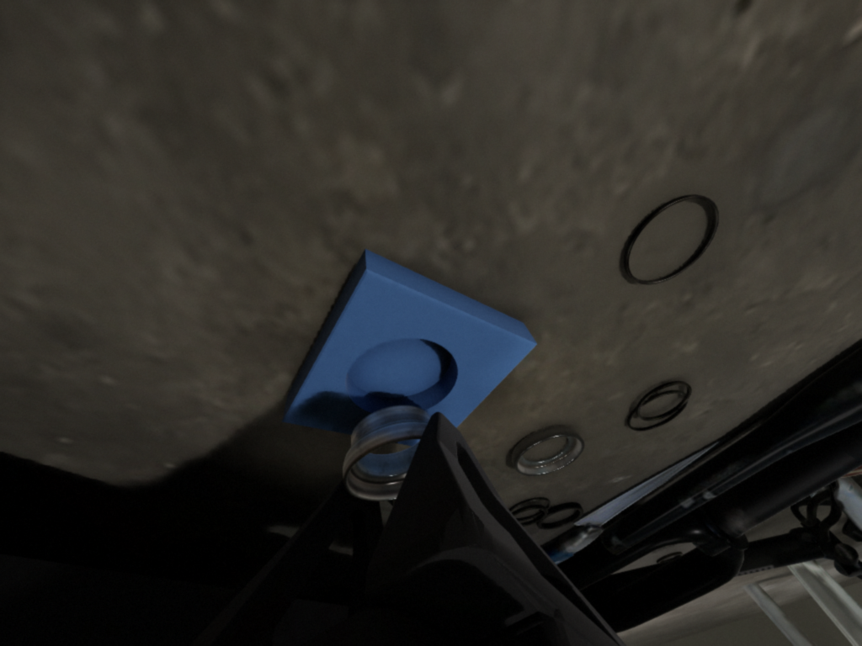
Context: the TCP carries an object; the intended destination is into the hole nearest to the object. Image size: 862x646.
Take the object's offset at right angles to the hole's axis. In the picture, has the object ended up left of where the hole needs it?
Yes
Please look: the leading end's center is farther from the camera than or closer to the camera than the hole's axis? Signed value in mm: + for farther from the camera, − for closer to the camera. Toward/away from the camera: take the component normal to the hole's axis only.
20
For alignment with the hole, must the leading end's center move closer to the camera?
Yes
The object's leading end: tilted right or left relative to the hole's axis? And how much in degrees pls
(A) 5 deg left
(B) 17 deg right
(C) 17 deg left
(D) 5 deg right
A
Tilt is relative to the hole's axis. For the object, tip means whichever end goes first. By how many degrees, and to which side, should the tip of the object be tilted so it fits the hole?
5° to the right
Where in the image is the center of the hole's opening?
(403, 381)
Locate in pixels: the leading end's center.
(392, 432)
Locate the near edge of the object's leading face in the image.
(389, 406)
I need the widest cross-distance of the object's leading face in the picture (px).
84 px
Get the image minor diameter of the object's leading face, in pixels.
48 px
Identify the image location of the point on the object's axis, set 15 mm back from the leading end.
(399, 465)
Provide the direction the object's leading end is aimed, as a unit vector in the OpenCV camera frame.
[-0.26, -0.59, 0.76]
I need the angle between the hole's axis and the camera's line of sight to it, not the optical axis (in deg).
48 deg
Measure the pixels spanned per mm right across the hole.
2.5
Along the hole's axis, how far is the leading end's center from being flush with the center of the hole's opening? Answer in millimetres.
9 mm
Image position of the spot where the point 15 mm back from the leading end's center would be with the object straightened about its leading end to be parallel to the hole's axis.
(396, 466)
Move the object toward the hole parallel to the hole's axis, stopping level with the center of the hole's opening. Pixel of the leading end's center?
(391, 414)
